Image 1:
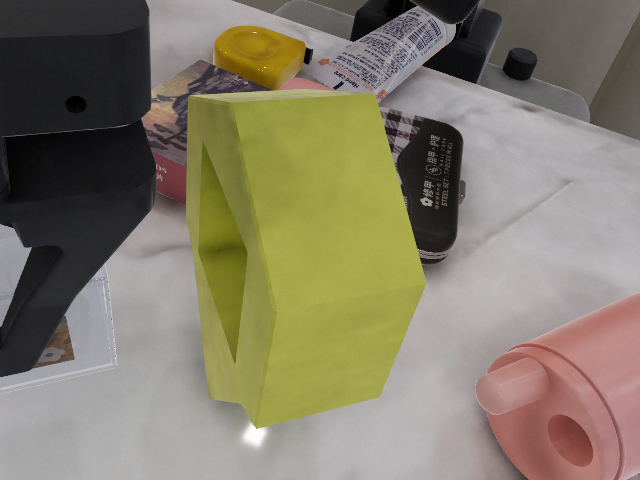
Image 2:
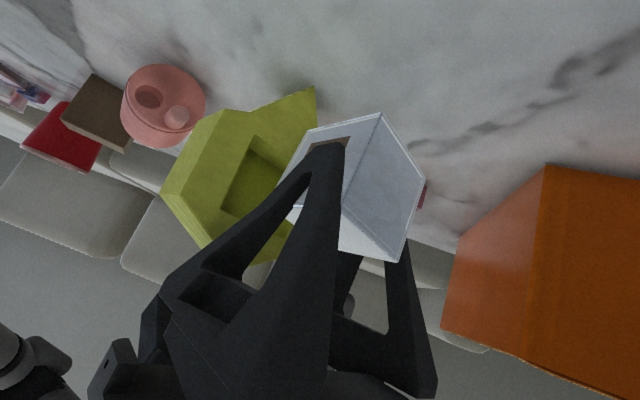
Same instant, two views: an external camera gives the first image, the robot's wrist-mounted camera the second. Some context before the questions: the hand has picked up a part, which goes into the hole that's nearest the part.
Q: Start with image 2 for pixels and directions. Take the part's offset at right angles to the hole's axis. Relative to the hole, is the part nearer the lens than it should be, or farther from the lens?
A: Farther
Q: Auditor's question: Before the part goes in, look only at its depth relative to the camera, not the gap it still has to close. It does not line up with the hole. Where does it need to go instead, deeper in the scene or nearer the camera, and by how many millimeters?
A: Nearer the camera, 7.2 mm
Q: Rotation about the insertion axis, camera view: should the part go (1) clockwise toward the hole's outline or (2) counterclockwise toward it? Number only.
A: 2
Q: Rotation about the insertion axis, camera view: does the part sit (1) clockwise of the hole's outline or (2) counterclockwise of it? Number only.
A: 1
